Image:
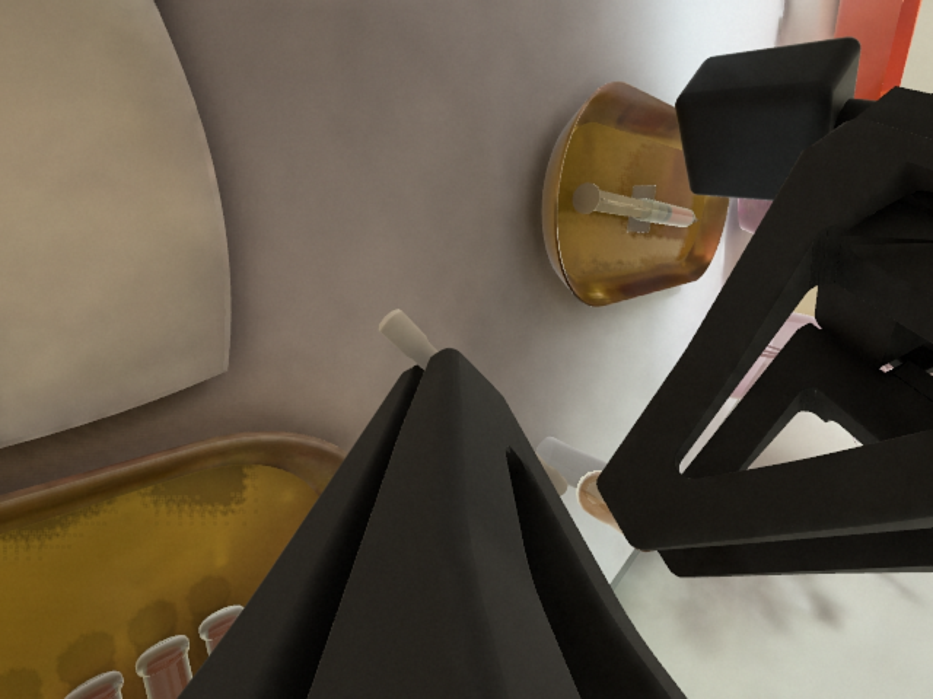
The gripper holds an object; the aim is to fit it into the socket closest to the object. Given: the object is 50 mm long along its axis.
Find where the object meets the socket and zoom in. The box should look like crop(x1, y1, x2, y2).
crop(510, 430, 660, 580)
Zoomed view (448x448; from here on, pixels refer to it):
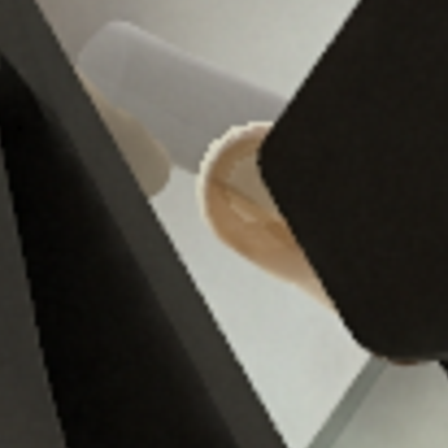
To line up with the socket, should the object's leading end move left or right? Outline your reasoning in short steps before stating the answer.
Leading end at x=142, y=171, socket at x=261, y=189
Gap along the axis ≈ 10.0 mm
Pushed straight in, it lands at x=201, y=211
Its miss has a component of 63.0 px left
Scale that way ≈ 14.07 px/mm
Offset = 63.0 / 14.07 = 4.5 mm
Answer: right
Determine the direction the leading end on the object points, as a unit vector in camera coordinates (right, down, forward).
[0.54, 0.60, 0.59]
